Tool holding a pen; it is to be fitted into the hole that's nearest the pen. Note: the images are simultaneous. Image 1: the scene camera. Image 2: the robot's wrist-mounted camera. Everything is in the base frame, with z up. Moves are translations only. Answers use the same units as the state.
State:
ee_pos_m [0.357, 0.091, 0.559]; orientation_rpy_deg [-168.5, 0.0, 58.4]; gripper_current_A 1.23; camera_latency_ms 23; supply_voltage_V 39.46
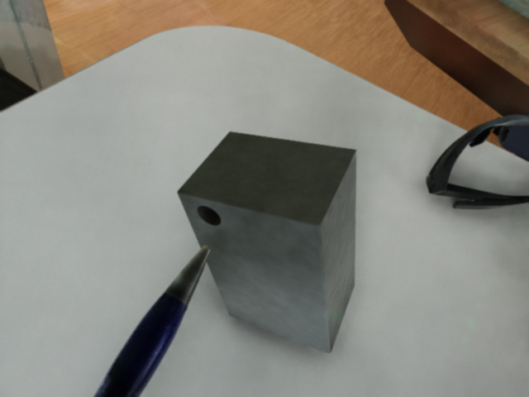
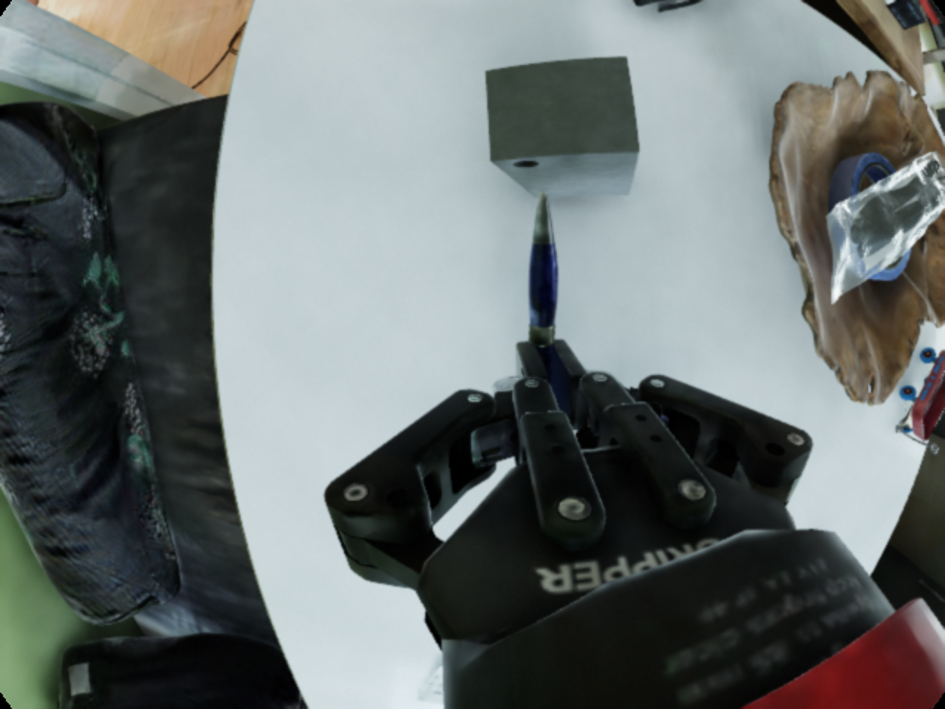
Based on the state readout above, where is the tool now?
[0.357, 0.091, 0.559]
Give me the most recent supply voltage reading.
39.46 V
